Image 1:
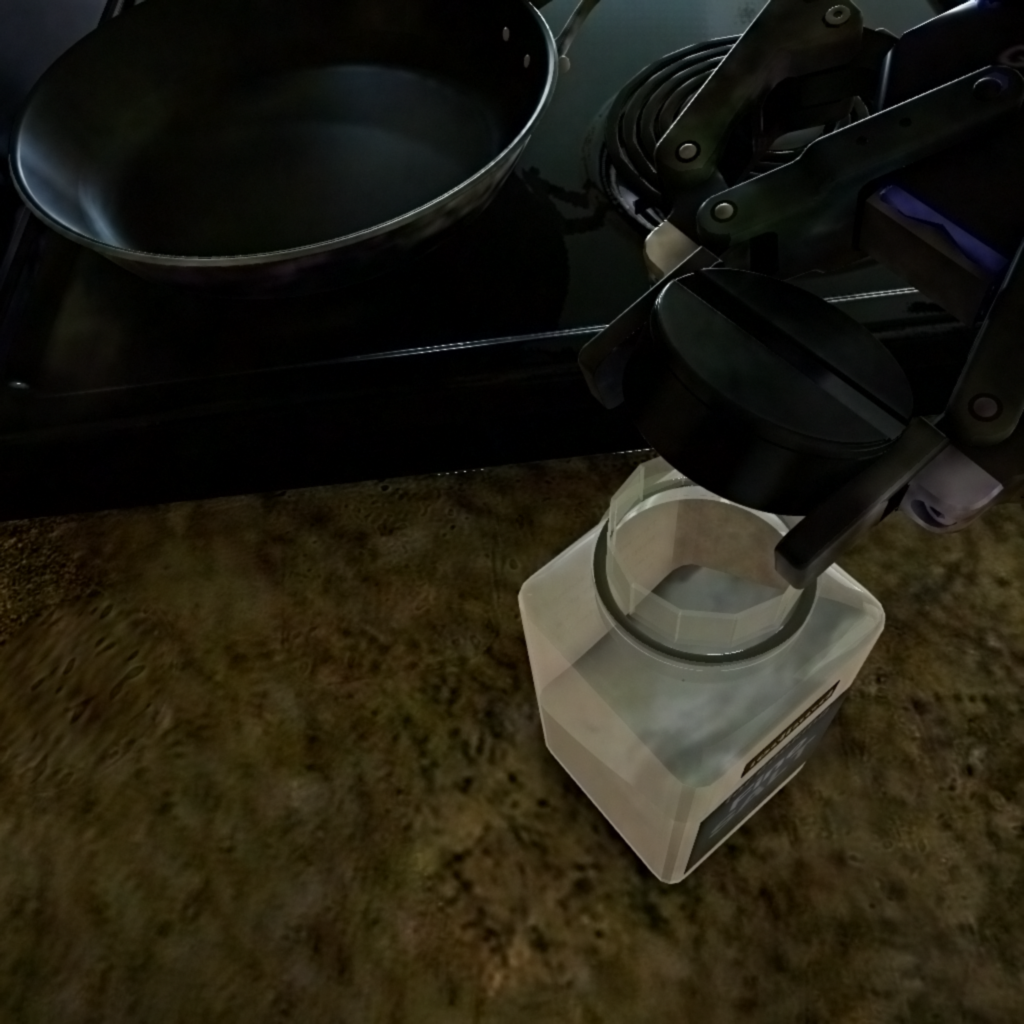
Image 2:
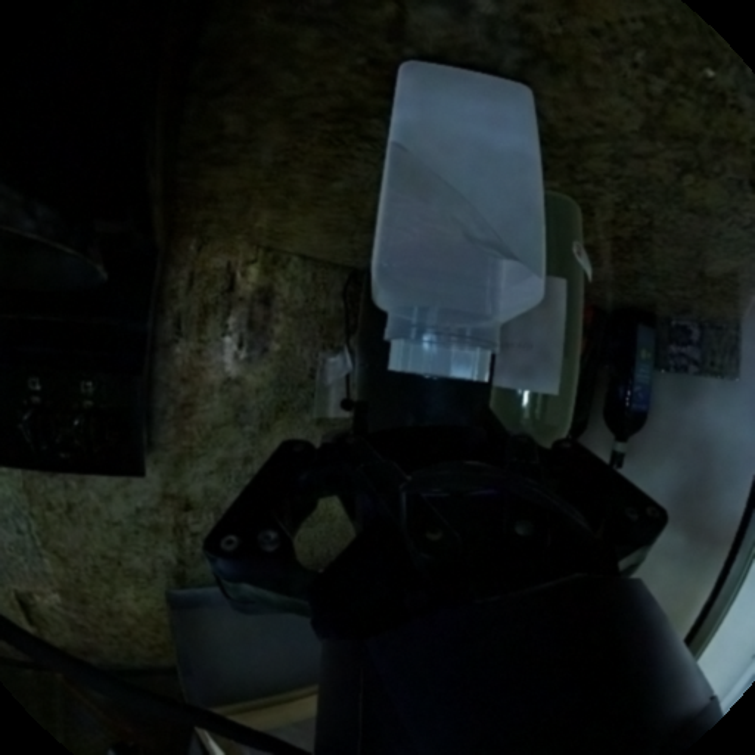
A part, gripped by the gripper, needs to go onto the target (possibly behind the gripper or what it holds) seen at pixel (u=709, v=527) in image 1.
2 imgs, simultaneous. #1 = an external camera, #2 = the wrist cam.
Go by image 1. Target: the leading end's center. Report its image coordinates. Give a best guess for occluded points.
(742, 419)
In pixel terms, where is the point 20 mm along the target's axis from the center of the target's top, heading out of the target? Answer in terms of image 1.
(718, 477)
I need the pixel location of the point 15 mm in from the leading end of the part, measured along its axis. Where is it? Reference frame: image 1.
(776, 365)
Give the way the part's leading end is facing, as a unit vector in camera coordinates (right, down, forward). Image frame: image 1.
[-0.26, 0.65, 0.71]
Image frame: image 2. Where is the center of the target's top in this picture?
(438, 375)
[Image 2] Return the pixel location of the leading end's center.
(426, 435)
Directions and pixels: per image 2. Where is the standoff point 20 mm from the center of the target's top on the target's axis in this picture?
(433, 416)
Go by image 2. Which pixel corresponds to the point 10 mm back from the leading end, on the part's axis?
(427, 457)
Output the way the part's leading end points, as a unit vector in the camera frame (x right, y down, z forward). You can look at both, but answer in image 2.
[0.00, -0.95, 0.32]
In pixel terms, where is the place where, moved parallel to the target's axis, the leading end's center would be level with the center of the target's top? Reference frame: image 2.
(434, 375)
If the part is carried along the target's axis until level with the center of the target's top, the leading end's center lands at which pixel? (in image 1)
(728, 494)
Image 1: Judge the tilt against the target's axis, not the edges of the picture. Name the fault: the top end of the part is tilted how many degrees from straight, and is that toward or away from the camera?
14 degrees away from the camera
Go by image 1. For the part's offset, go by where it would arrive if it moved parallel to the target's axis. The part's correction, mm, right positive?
-3 mm
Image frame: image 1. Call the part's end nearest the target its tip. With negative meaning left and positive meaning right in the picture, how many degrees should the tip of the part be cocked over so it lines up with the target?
18°
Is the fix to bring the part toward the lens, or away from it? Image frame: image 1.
Toward the lens, 10 mm.
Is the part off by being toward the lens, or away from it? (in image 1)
Away from the lens, 10 mm.
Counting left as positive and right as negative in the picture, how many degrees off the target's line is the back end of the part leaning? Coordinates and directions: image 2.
-10°
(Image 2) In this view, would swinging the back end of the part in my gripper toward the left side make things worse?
No
